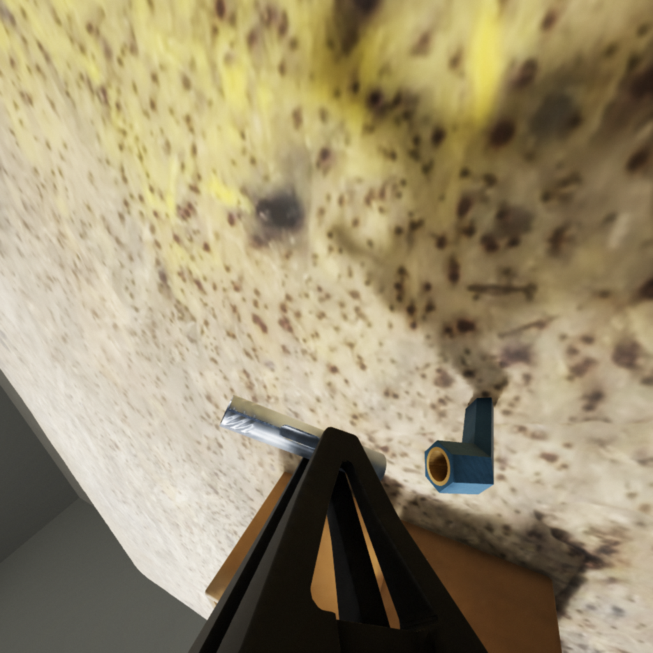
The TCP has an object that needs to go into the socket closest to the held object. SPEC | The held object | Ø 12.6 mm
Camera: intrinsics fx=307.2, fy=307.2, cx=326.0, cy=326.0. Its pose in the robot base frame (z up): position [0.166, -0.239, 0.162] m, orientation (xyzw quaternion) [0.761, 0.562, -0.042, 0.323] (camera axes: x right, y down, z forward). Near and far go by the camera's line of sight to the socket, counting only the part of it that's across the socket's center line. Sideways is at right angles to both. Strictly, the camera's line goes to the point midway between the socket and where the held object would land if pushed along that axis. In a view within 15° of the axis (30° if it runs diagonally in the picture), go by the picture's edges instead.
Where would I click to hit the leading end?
[378, 468]

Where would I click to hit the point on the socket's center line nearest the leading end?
[379, 462]

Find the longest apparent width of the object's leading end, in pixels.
31

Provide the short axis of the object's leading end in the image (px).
15

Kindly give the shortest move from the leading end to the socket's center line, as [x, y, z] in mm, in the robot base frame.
[-2.3, 1.1, -1.3]

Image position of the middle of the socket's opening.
[437, 465]

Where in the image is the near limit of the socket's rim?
[447, 466]

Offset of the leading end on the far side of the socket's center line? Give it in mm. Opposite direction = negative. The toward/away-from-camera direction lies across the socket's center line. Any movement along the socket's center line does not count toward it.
1.4

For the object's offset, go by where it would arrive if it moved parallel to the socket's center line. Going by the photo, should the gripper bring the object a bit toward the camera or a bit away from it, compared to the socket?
A bit toward the camera, 1.4 mm.

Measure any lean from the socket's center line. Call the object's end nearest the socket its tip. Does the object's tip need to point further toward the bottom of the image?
No

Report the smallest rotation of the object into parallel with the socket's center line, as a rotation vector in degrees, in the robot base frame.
[-5, 12, 7]

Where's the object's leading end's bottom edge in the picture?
[375, 483]

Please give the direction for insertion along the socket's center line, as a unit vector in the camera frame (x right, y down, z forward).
[0.94, 0.19, 0.29]

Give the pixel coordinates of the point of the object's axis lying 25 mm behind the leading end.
[327, 448]

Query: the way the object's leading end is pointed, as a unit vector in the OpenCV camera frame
[0.88, 0.42, 0.22]

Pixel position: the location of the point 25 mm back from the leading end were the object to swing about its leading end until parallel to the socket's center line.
[324, 464]

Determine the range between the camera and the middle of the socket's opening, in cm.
16.5 cm

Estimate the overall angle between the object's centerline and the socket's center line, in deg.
15
